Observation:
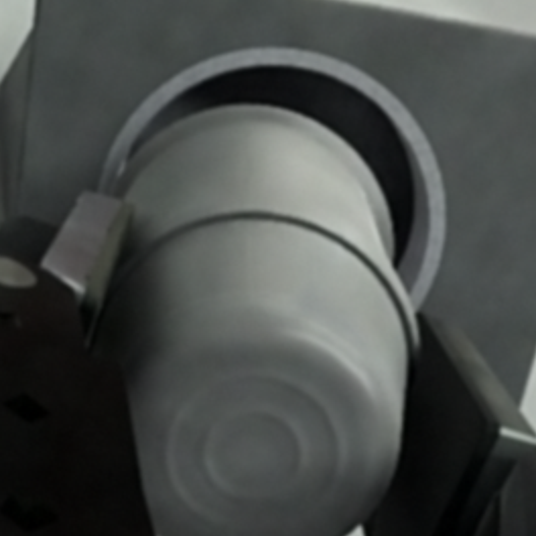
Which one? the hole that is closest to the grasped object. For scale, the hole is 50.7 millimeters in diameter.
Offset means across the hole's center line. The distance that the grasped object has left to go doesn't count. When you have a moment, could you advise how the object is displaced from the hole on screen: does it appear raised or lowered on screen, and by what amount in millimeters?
Lowered, 3.3 mm
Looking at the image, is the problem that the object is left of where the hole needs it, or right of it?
It's left of it.
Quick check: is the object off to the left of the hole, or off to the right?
It's off to the left.
